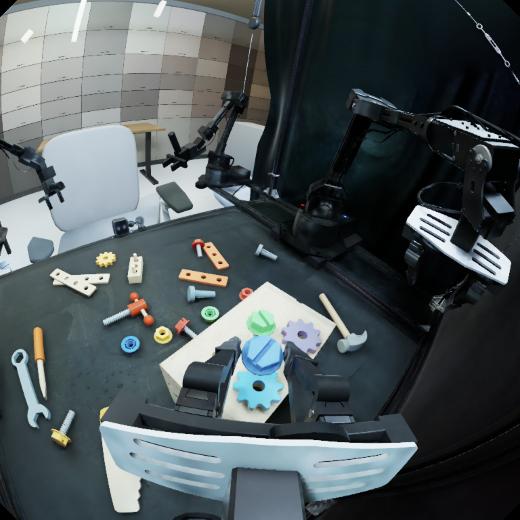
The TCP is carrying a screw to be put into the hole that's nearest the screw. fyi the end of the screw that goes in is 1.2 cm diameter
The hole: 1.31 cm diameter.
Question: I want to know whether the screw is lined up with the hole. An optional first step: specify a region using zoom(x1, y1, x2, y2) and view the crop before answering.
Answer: zoom(190, 320, 290, 420)
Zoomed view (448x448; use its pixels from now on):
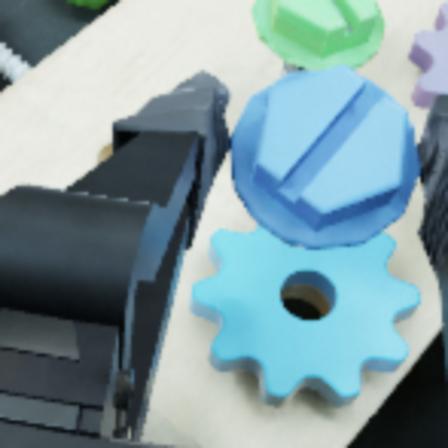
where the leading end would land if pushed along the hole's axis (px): (279, 277)
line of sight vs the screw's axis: 16°

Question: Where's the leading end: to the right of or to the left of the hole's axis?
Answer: left

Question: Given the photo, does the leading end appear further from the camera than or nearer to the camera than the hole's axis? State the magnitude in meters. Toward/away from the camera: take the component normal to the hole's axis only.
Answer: further, 0.0019 m
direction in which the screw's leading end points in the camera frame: [-0.12, 0.64, 0.76]
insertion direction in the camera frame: [-0.16, 0.79, 0.59]
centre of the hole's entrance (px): (308, 295)

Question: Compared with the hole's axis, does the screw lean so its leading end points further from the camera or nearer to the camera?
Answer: further

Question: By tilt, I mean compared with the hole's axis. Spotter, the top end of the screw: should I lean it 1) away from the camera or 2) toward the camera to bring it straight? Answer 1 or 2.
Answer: 1
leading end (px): (298, 223)
